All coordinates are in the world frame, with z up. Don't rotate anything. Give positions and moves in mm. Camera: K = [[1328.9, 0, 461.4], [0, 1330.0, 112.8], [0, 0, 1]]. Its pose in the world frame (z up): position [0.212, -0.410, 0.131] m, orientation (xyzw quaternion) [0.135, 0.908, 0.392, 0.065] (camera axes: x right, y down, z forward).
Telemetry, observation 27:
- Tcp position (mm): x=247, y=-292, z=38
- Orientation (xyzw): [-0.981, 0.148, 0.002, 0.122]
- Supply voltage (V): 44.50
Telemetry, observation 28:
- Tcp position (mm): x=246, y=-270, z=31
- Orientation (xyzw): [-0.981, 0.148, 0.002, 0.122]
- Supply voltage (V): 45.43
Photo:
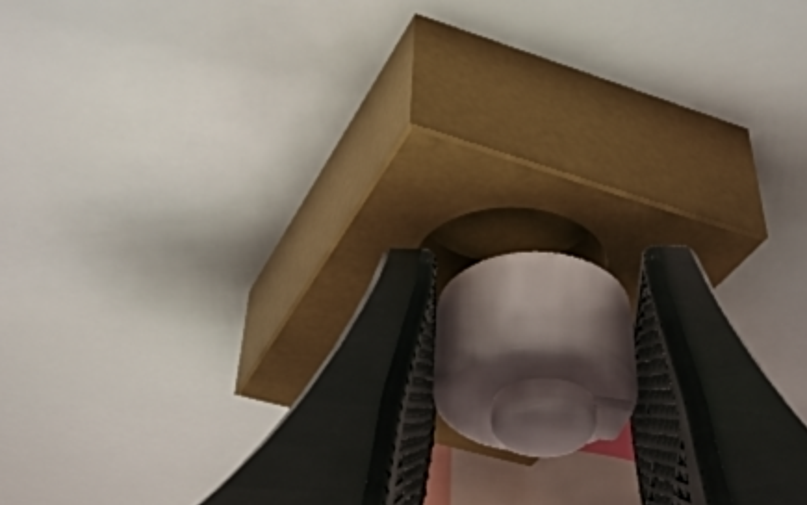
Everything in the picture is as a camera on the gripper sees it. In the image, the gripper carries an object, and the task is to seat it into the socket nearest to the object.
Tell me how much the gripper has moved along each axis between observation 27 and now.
x=-1, y=22, z=-7
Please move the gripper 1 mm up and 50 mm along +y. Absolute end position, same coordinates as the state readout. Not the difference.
x=246, y=-220, z=32
